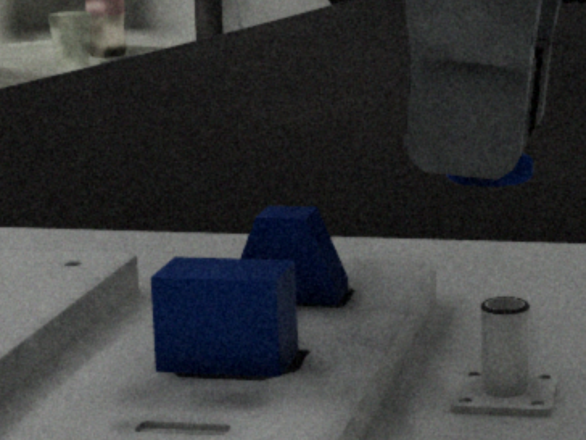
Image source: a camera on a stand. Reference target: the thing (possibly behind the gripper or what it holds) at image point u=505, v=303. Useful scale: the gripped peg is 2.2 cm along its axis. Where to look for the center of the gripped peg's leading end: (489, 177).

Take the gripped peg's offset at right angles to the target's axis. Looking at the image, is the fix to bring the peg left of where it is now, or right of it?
The fix is to bring it right.
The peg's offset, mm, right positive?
-2 mm
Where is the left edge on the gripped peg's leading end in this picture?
(446, 177)
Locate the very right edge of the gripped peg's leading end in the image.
(533, 177)
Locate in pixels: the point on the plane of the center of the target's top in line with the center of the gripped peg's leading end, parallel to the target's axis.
(490, 306)
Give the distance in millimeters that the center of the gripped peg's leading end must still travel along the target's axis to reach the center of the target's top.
23 mm
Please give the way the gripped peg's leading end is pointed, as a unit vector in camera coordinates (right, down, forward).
[0.00, 0.98, 0.19]
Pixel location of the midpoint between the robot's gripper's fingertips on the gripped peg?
(476, 157)
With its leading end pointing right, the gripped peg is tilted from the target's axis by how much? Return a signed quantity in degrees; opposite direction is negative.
0
